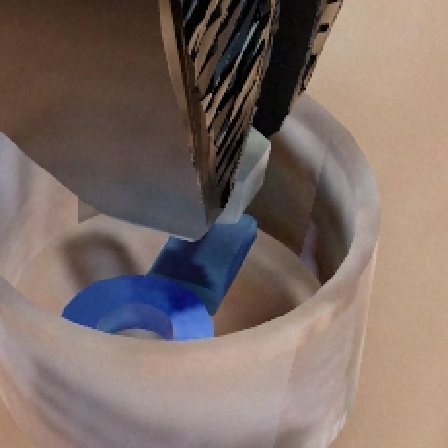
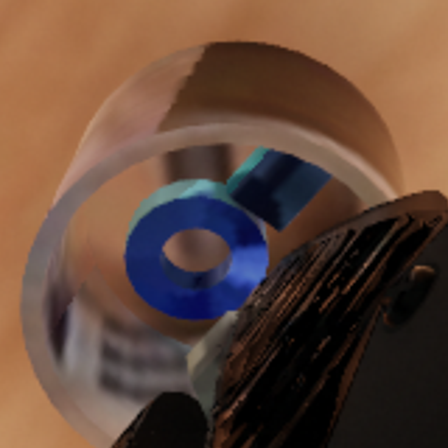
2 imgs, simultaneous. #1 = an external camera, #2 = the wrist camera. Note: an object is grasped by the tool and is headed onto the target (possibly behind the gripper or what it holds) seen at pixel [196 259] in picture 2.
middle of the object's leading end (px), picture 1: (194, 181)
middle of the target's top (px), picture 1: (135, 331)
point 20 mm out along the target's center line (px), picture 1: (135, 187)
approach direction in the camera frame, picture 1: [0.05, 0.76, 0.65]
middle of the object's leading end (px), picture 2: (249, 361)
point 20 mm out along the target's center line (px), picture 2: (194, 359)
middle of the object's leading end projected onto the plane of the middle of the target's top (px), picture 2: (246, 262)
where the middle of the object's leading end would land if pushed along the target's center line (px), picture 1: (189, 324)
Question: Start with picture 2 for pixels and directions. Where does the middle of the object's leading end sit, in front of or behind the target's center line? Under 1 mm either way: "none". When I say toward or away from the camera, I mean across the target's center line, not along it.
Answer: none
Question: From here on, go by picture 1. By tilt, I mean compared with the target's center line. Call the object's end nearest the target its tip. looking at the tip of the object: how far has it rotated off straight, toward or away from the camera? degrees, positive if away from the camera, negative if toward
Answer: -3°
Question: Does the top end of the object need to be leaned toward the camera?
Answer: Yes
